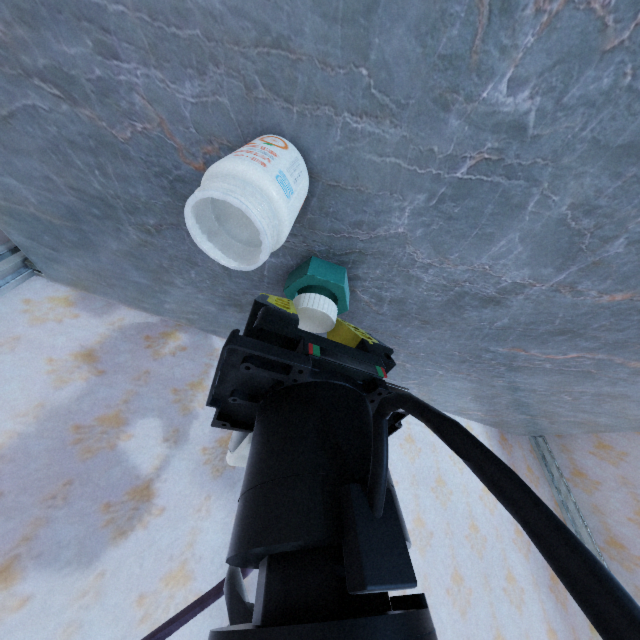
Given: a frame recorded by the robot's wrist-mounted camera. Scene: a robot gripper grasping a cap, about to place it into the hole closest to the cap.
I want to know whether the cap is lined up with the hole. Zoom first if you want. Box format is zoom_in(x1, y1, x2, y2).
zoom_in(260, 240, 360, 340)
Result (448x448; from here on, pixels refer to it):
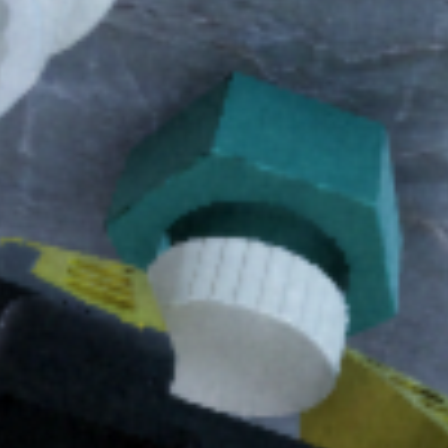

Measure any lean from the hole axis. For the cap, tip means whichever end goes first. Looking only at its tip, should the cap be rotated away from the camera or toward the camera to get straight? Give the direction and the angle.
Away from the camera, 5°

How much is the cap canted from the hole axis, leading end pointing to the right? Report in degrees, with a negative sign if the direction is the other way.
2

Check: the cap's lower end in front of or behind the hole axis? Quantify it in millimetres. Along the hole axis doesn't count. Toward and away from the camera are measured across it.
7 mm in front

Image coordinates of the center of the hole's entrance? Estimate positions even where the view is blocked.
(253, 273)

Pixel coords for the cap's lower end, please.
(245, 304)

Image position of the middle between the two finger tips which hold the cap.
(228, 331)

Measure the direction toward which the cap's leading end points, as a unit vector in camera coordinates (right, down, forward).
[0.18, -0.83, 0.53]

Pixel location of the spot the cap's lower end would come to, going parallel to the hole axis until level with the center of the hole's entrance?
(256, 251)

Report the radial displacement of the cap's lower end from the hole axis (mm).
7
